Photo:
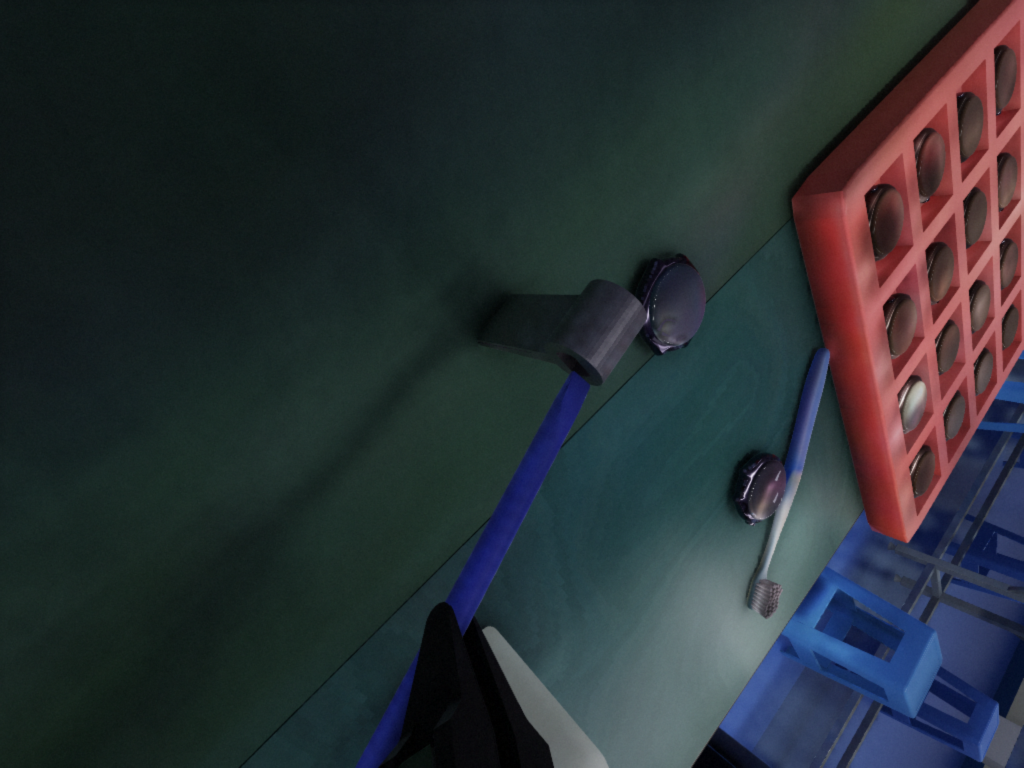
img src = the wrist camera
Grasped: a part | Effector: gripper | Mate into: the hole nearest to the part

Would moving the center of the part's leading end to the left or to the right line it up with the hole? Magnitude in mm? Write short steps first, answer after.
Leading end at (581, 377), hole at (572, 364)
Gap along the axis ≈ 2.9 mm
Pushed straight in, it lands at (586, 370)
Its miss has a component of 14.7 px to the right
Scale that way ≈ 3.21 px/mm
Offset = 14.7 / 3.21 = 4.6 mm
So: 4.6 mm left

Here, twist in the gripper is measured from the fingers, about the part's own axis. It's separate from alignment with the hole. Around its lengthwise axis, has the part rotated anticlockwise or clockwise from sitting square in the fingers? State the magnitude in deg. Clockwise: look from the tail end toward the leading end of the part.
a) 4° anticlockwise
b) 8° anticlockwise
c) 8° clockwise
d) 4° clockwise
b

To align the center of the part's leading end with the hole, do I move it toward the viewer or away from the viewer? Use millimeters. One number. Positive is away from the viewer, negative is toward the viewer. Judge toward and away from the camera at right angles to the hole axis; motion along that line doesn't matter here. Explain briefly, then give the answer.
Leading end at (581, 377), hole at (572, 364)
Gap along the axis ≈ 2.9 mm
Pushed straight in, it lands at (586, 370)
Its miss has a component of 2.8 px toward the viewer
Scale that way ≈ 1.01 px/mm
Offset = 2.8 / 1.01 = 2.8 mm
So: 2.8

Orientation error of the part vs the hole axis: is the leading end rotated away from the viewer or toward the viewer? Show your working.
If it were straight, the part would be seen about 73° from end-on
It's seen about 67° from end-on
Its tail end leans 73 - 67 = 6° toward the viewer, so its leading end points away from the viewer
So: away

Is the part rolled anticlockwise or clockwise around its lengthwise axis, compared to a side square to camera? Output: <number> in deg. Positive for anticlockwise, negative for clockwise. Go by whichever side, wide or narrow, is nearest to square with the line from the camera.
-33
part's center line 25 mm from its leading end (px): (544, 447)
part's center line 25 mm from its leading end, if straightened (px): (535, 443)
